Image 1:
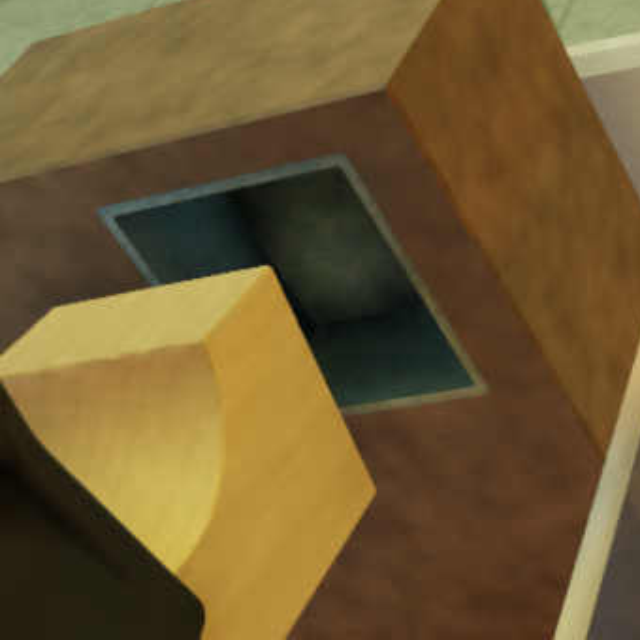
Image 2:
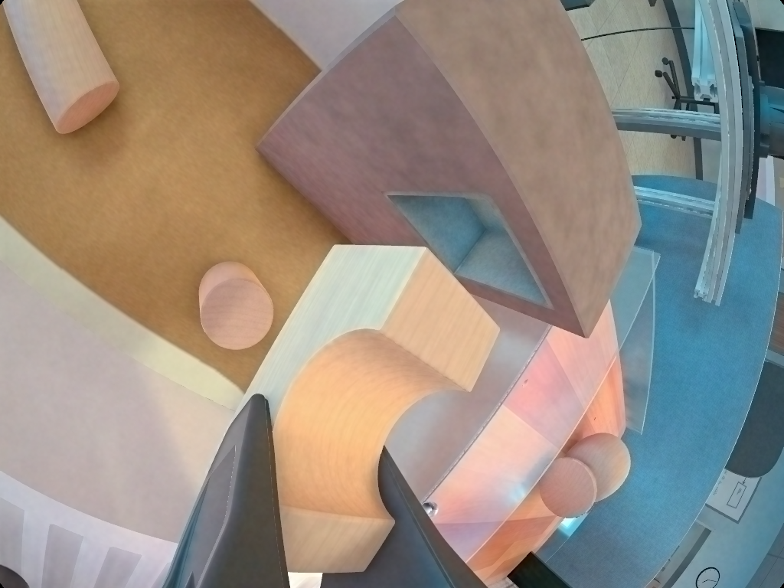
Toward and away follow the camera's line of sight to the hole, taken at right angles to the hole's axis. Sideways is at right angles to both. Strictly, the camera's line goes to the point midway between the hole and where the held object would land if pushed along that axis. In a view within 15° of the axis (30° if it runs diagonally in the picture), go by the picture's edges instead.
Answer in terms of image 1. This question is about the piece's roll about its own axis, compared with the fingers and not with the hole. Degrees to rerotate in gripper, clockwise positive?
-5°
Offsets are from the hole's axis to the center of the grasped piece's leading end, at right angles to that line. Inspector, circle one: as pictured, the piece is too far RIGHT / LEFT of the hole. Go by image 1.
Left
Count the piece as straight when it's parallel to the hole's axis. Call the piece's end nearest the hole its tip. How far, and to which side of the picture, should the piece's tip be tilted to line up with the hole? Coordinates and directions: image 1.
6° to the left
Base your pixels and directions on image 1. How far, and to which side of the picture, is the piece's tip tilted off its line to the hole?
6° to the right
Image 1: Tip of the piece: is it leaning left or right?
Right.
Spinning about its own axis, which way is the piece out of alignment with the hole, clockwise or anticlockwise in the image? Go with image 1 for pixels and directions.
It's out clockwise.
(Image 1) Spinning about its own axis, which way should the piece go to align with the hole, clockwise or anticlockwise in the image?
It should go anticlockwise.
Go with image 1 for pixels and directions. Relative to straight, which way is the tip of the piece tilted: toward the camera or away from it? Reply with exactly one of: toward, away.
away
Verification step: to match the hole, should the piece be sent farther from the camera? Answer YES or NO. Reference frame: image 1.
NO
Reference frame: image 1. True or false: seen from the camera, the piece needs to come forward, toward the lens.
True
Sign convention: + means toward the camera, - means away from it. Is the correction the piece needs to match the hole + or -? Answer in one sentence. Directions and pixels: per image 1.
The correction is +.
